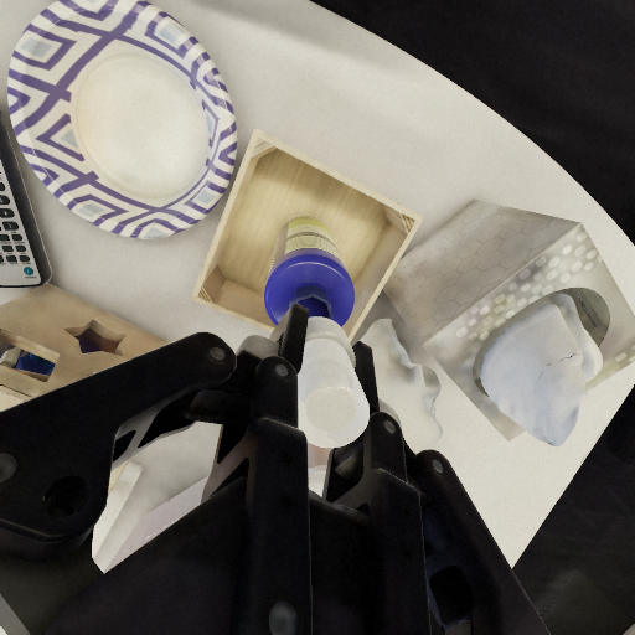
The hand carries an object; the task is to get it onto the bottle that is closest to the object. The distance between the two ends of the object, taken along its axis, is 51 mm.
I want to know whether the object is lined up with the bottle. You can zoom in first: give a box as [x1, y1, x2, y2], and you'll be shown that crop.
[180, 270, 430, 520]
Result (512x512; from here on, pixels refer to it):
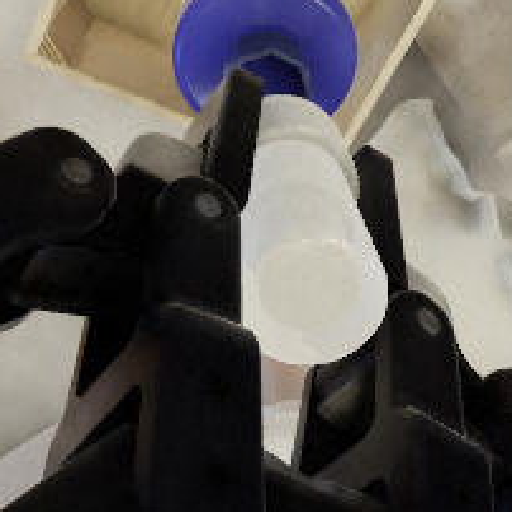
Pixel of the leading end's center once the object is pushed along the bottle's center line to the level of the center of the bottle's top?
(270, 91)
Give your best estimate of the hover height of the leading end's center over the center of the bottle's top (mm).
33.9 mm
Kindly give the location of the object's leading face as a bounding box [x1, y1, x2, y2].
[209, 94, 343, 219]
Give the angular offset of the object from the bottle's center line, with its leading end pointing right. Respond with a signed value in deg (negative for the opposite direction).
-3
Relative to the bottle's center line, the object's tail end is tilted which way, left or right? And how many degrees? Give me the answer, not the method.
right, 3 deg
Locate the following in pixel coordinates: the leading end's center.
(277, 158)
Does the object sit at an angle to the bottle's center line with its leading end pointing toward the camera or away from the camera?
away
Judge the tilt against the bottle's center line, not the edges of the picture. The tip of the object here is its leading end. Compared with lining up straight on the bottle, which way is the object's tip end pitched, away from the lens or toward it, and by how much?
Away from the lens, 5°
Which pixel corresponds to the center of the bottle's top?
(268, 90)
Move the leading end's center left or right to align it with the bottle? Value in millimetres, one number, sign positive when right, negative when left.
-0.4
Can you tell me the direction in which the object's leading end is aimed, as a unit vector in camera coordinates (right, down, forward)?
[-0.11, -0.32, 0.94]
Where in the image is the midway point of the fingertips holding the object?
(288, 141)
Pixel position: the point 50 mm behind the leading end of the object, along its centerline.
(312, 299)
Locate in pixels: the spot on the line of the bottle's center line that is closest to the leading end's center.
(274, 157)
